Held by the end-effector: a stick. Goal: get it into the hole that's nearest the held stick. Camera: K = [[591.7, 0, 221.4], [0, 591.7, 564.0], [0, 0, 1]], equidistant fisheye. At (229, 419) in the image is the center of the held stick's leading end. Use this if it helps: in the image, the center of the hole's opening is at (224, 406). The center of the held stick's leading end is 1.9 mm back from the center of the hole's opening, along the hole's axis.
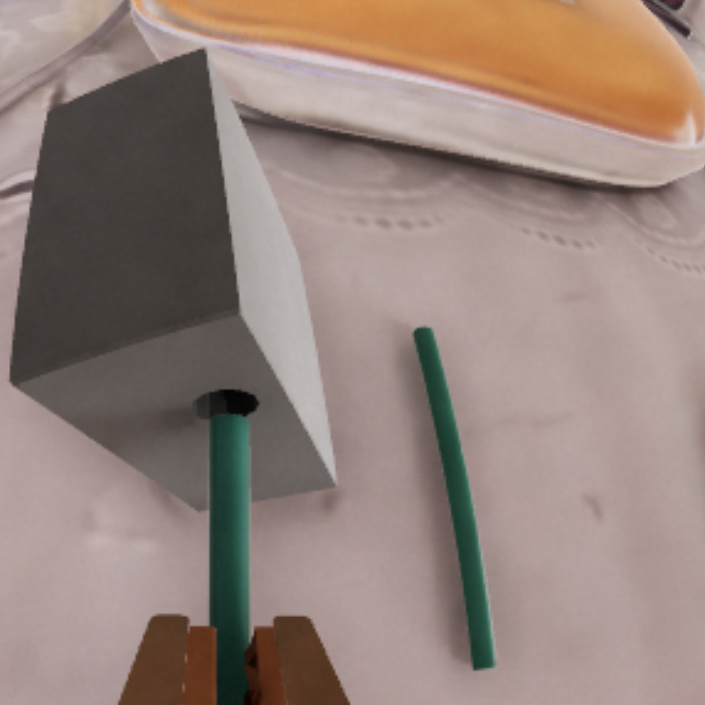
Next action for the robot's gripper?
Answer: Swing the stick's back end 5° right and 8° closer to the camera, pivoting on its leading end. Then slide it straight in.
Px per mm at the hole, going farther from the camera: 3.7
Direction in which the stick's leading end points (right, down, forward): [0.00, -1.00, 0.08]
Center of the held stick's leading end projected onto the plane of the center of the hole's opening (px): (227, 405)
